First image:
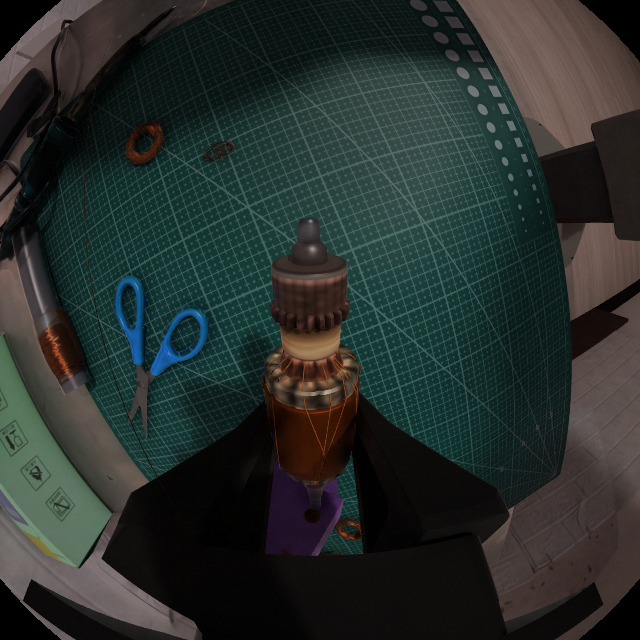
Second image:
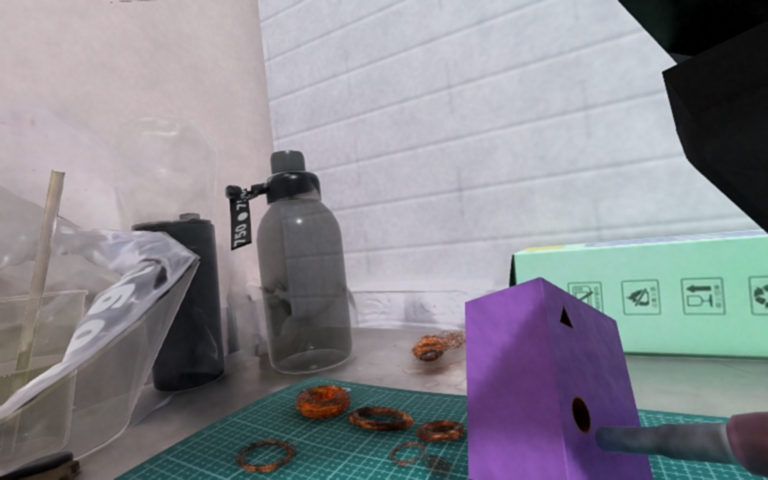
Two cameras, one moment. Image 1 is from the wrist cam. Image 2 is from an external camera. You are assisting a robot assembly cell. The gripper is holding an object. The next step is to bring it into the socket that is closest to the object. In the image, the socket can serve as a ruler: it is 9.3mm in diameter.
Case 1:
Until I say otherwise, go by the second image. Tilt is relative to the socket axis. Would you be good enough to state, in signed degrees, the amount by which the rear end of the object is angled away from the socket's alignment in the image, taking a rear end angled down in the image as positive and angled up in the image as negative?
+3°

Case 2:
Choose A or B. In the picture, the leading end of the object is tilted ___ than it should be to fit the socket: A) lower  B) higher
B

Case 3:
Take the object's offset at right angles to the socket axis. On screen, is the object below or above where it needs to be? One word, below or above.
below
